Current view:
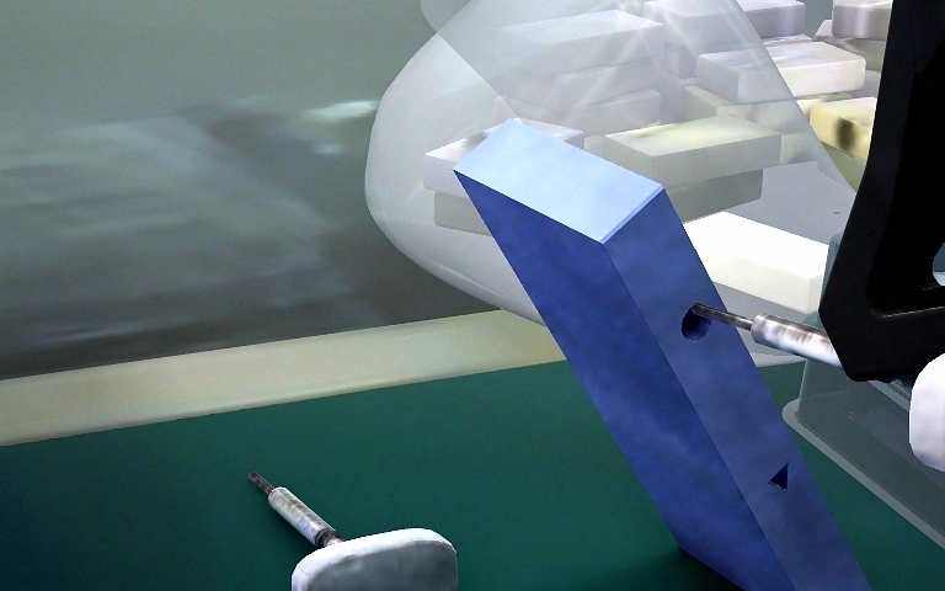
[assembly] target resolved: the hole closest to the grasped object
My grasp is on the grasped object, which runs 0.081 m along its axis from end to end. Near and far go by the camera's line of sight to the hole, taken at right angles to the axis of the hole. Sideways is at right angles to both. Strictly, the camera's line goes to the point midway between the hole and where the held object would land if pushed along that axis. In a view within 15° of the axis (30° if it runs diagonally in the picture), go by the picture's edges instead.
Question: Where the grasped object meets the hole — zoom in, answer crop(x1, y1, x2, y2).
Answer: crop(600, 230, 810, 440)
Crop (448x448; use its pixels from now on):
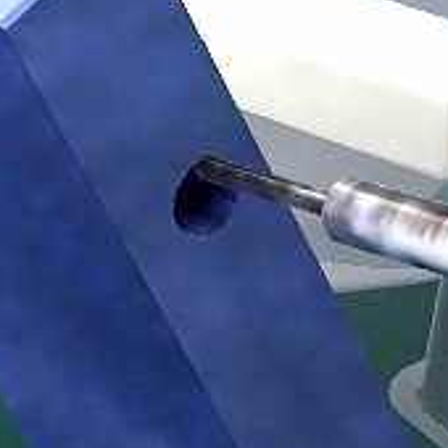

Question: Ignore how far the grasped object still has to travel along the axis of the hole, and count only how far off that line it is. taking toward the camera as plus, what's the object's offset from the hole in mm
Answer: +5.4 mm

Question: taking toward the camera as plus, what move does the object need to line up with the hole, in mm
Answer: -5.4 mm

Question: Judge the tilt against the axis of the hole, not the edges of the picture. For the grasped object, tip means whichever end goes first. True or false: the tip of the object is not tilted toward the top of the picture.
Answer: True

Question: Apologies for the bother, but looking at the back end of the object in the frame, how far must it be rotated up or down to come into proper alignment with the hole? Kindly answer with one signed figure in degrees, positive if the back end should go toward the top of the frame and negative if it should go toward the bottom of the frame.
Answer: -7°

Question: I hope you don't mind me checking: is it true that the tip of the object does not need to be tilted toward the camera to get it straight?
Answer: No

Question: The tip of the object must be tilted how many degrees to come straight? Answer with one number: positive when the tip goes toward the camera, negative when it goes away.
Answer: +4°

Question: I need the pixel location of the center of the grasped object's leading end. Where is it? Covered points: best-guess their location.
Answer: (202, 166)

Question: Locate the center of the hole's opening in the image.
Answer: (206, 197)

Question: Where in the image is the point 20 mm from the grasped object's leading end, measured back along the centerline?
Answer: (355, 212)

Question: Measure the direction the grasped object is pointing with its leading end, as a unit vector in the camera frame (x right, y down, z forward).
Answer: [-0.54, -0.19, 0.82]

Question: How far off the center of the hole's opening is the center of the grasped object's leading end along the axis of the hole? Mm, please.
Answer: 3.2 mm

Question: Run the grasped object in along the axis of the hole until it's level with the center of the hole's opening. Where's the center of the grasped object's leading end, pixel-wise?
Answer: (180, 155)

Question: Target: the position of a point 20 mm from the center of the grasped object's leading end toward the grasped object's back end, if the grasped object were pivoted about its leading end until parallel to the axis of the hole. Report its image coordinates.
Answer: (353, 243)
